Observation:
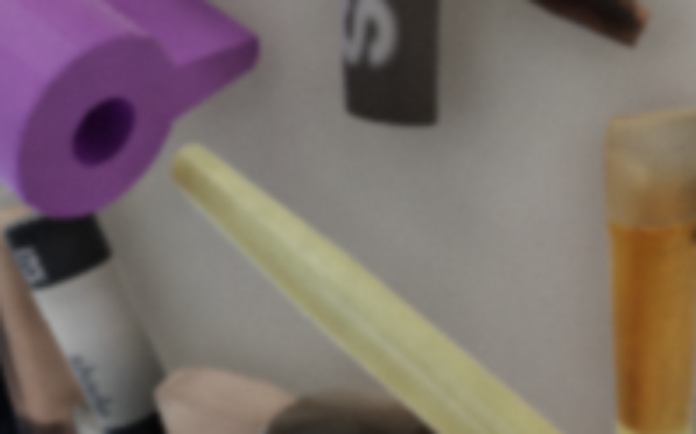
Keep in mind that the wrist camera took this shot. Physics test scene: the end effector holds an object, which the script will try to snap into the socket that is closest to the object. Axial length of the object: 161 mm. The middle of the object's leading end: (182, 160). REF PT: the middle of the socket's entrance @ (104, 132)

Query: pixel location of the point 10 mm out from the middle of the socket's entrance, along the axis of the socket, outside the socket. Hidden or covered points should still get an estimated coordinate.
(150, 168)

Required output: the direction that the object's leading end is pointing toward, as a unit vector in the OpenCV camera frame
[-0.73, -0.62, 0.28]

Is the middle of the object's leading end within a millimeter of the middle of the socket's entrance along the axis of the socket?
no

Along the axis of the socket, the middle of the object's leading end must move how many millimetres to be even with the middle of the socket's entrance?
11.2 mm

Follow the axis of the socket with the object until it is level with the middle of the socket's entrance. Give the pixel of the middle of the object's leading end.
(132, 122)

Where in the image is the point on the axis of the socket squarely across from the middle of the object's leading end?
(155, 172)

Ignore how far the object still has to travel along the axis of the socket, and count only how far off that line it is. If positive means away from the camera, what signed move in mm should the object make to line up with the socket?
-4.1 mm

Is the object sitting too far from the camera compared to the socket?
Yes

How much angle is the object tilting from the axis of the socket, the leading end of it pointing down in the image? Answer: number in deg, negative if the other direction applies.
-2

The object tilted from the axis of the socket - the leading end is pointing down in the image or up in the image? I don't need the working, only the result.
up

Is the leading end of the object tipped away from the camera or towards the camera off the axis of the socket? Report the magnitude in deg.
away, 3°

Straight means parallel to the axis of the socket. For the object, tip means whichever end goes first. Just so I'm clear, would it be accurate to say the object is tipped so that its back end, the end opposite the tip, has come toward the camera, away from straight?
Yes
